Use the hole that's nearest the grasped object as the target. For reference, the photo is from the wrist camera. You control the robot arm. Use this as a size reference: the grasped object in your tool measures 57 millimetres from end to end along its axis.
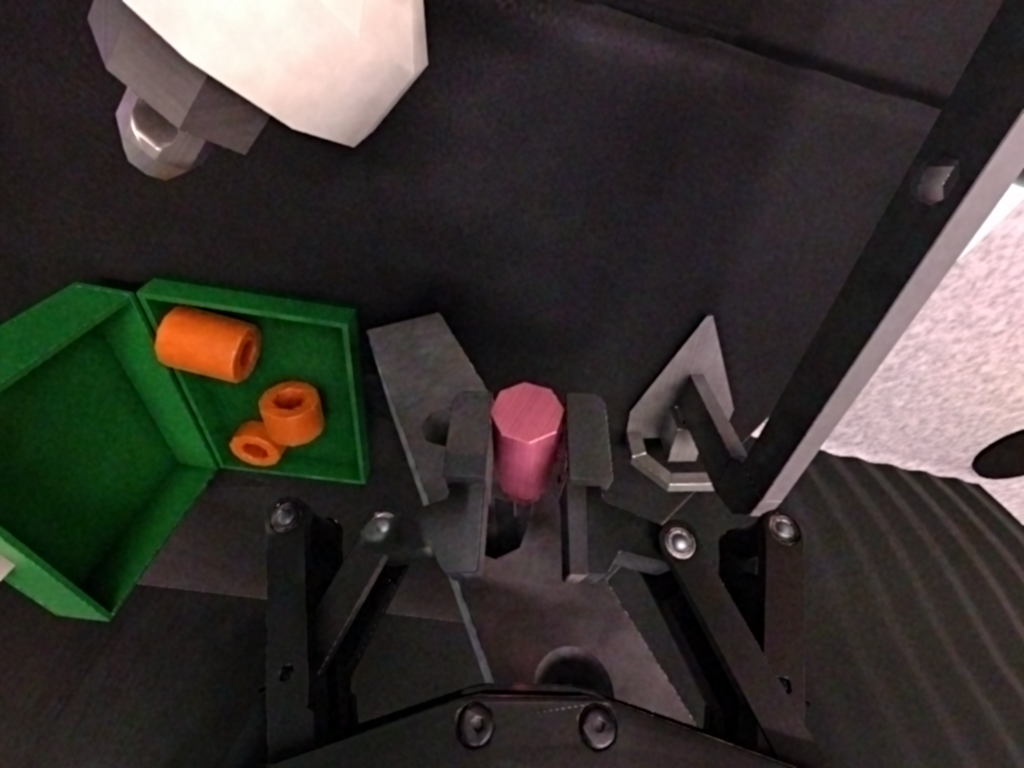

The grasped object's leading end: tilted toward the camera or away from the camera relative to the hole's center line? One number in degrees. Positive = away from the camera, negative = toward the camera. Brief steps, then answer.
If it were straight, the grasped object would be seen about 30° from end-on
It's seen about 21° from end-on
Its tail end leans 30 - 21 = 9° toward the camera, so its leading end points away from the camera
Answer: 9
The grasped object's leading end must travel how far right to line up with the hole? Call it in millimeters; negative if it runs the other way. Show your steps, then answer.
Leading end at (523, 519), hole at (494, 526)
Gap along the axis ≈ 0.7 mm
Pushed straight in, it lands at (523, 520)
Its miss has a component of 28.7 px right
Scale that way ≈ 3.28 px/mm
Offset = 28.7 / 3.28 = 8.8 mm
Answer: -8.8
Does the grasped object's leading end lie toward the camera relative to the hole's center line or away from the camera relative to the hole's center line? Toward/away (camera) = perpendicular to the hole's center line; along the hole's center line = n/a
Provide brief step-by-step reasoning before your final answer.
Leading end at (523, 519), hole at (494, 526)
Gap along the axis ≈ 0.7 mm
Pushed straight in, it lands at (523, 520)
Its miss has a component of 4.6 px away from the camera
Scale that way ≈ 3.0 px/mm
Offset = 4.6 / 3.0 = 1.5 mm
Answer: Away
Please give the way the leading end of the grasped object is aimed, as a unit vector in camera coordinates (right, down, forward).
[0.01, 0.63, 0.78]
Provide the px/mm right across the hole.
3.3
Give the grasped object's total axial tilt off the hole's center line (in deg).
9°
